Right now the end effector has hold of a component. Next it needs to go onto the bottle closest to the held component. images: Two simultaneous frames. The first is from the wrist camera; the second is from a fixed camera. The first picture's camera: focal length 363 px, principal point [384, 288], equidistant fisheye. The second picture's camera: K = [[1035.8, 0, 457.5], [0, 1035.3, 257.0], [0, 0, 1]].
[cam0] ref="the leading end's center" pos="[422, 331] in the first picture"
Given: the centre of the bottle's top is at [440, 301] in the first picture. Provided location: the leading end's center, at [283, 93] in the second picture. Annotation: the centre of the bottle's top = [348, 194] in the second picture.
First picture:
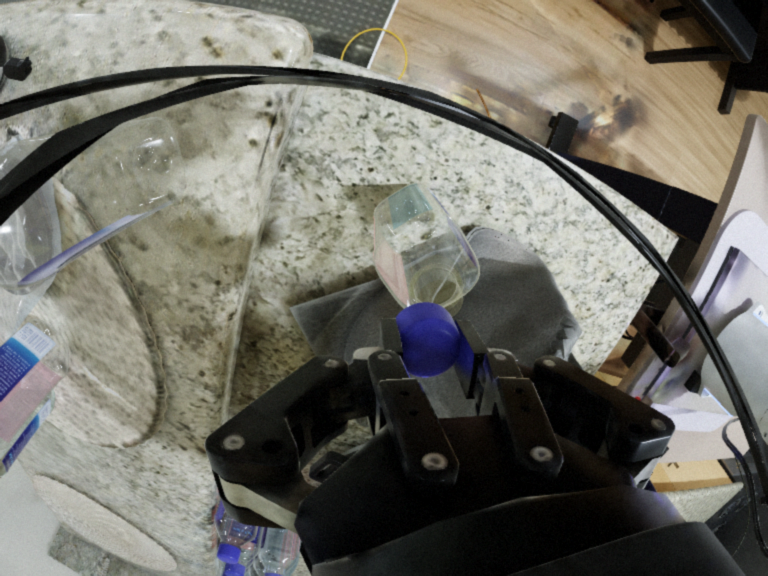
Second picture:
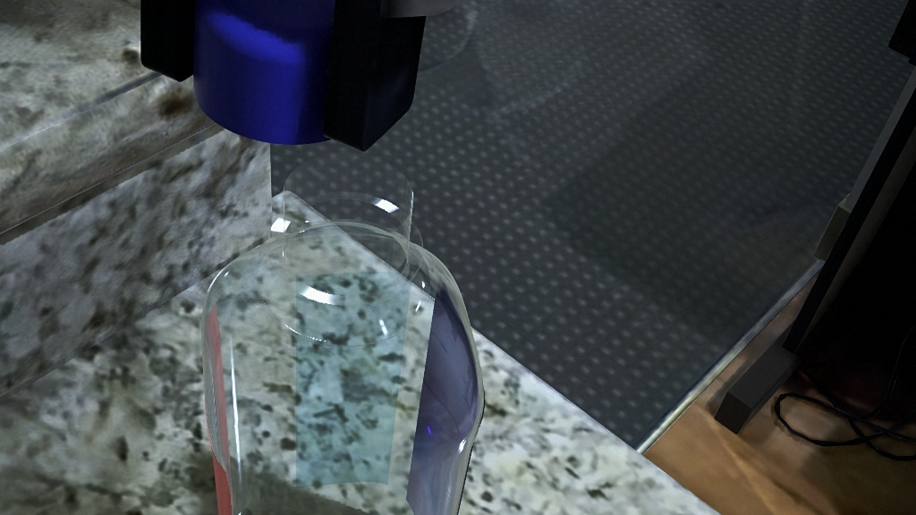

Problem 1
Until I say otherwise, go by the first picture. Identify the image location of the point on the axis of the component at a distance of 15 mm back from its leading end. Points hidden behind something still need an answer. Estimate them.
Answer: [427, 347]
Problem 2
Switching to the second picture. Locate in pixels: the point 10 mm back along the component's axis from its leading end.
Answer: [286, 45]
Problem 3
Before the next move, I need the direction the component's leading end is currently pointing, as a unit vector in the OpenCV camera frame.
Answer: [-0.17, 0.73, 0.66]
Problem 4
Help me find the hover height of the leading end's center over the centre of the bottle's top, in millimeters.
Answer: 23
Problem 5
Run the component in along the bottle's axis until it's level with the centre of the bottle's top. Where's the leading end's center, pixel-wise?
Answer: [284, 187]
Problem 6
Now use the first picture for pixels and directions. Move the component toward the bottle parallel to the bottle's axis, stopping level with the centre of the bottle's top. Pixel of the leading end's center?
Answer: [418, 308]
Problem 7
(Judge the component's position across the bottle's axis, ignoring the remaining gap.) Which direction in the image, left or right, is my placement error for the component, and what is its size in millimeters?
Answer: Left, 12 mm
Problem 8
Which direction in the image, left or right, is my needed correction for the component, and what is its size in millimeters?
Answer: Right, 12 mm
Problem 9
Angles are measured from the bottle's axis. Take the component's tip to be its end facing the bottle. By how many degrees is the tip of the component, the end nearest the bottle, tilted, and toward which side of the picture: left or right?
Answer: 3° to the left
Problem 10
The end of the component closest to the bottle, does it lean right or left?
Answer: It leans left.
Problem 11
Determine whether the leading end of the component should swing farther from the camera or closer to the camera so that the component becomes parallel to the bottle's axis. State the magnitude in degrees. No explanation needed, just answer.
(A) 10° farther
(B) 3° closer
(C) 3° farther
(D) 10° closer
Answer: B
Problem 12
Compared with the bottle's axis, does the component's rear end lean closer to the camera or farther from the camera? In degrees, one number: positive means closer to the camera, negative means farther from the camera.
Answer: 3
